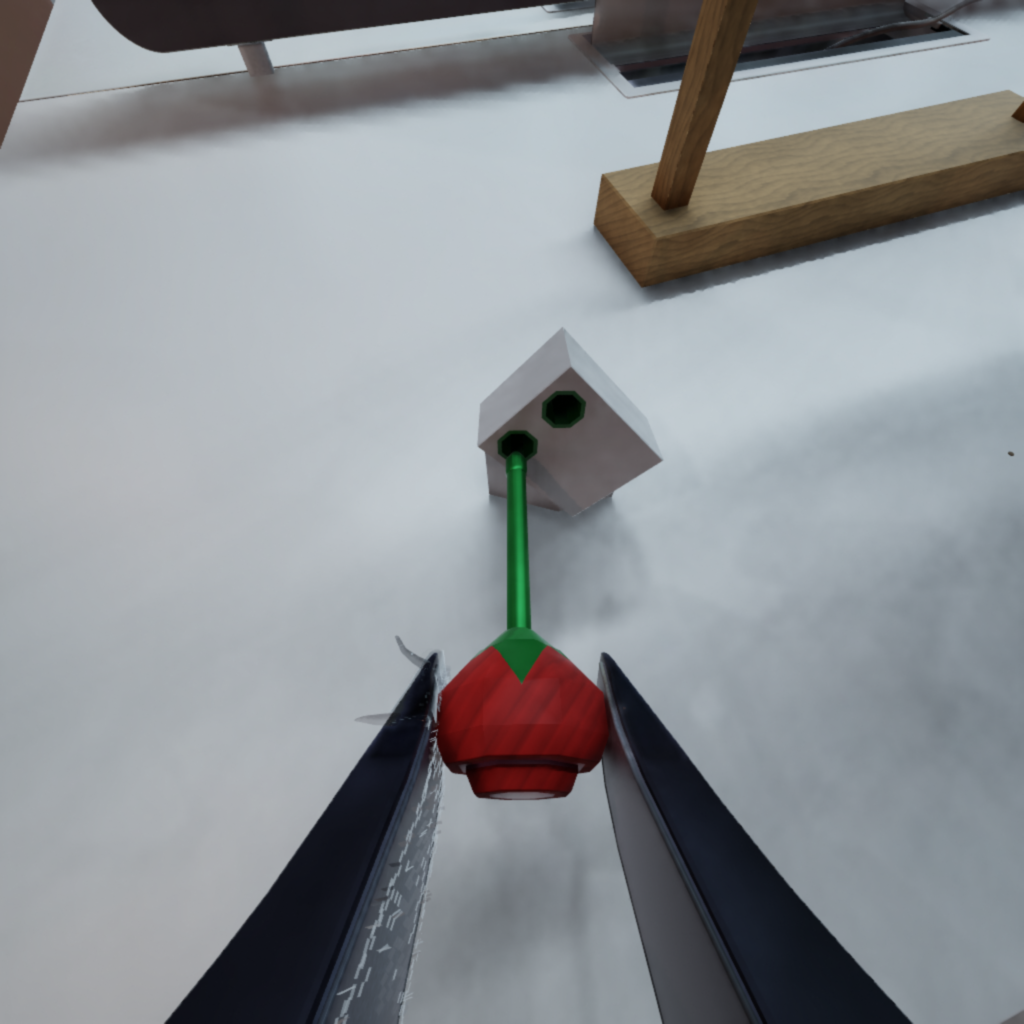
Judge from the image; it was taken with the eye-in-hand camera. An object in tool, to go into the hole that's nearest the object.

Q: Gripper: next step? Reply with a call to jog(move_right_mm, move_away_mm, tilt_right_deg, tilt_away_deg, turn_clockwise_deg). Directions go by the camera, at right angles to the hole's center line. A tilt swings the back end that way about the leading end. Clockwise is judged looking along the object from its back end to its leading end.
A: jog(0.5, -1.6, 0, -5, 0)
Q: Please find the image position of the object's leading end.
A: [515, 454]
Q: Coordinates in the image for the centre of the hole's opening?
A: [517, 446]
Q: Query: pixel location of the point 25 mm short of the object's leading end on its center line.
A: [517, 521]
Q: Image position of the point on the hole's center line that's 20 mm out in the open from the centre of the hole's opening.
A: [519, 494]
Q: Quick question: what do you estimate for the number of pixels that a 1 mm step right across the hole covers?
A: 3.4
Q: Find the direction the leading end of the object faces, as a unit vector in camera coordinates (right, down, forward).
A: [-0.01, -0.78, 0.62]
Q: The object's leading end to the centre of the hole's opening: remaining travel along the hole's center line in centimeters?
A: 0.13 cm
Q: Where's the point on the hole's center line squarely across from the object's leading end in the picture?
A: [517, 449]
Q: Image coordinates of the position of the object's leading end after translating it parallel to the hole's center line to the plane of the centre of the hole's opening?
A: [515, 451]
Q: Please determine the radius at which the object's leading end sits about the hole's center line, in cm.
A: 0.17 cm
